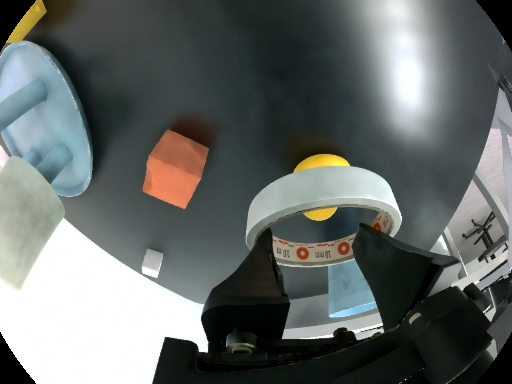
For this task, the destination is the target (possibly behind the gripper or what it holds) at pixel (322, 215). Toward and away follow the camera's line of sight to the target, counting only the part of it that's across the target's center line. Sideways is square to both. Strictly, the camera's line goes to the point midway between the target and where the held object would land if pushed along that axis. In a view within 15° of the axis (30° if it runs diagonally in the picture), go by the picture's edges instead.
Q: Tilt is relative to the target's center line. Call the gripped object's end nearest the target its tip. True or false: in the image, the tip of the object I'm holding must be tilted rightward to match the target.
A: False
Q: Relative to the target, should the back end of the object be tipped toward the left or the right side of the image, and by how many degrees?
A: Toward the right side, 5 degrees
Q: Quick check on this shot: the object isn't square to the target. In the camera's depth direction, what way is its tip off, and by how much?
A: Toward the camera, 5°
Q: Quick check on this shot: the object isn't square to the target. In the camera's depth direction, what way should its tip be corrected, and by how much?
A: Away from the camera, 5°
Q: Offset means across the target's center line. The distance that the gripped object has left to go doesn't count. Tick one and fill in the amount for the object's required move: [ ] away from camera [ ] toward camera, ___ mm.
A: Away from camera, 6 mm
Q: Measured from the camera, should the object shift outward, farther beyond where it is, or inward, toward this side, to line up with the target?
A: Outward
